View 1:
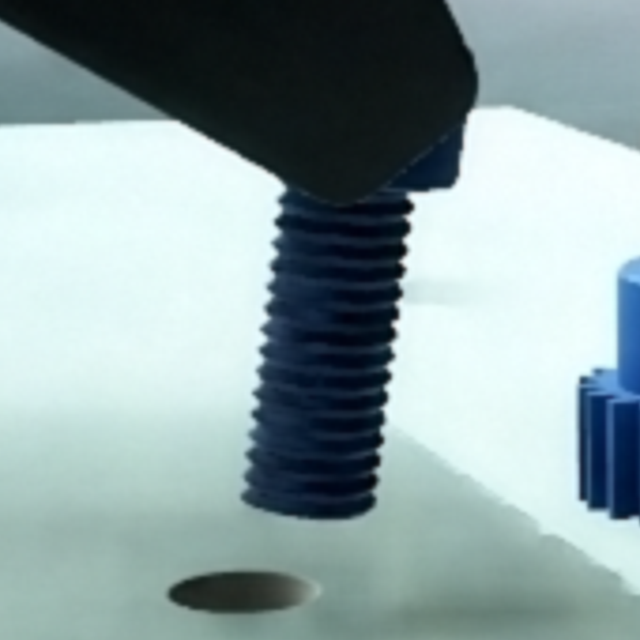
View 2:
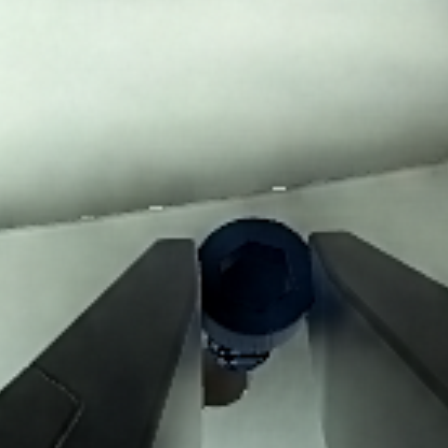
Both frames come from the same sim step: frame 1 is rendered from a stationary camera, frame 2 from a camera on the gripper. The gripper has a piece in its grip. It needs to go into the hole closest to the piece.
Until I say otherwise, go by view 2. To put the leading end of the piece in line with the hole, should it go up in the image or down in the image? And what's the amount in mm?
Down, 3.6 mm
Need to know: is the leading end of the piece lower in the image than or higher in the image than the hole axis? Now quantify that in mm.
Higher, 3.6 mm
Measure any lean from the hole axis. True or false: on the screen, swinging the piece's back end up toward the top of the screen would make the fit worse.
True
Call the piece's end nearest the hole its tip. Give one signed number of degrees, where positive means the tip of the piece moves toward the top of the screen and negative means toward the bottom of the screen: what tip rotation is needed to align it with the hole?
8
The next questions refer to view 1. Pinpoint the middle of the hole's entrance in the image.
[244, 590]
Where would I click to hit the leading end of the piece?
[307, 502]
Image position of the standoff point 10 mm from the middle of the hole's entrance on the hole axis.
[239, 431]
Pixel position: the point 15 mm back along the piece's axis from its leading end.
[338, 259]
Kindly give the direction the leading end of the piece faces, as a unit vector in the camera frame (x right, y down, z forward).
[-0.17, 0.95, 0.26]
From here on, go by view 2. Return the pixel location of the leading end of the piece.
[240, 340]
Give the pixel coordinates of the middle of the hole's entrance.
[216, 371]
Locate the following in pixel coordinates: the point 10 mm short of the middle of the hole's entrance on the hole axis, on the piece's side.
[217, 366]
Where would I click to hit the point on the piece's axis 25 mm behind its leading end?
[253, 284]
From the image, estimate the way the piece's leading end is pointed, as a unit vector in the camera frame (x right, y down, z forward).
[0.01, 0.53, 0.85]
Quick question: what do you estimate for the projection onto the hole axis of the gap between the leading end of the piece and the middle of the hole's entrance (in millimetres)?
6.1 mm
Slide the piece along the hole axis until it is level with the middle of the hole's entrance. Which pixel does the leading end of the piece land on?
[239, 344]
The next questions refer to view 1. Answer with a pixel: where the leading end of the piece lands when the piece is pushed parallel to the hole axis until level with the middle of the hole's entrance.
[310, 599]
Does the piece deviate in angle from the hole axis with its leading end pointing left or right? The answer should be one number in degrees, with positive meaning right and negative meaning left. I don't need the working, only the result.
-8
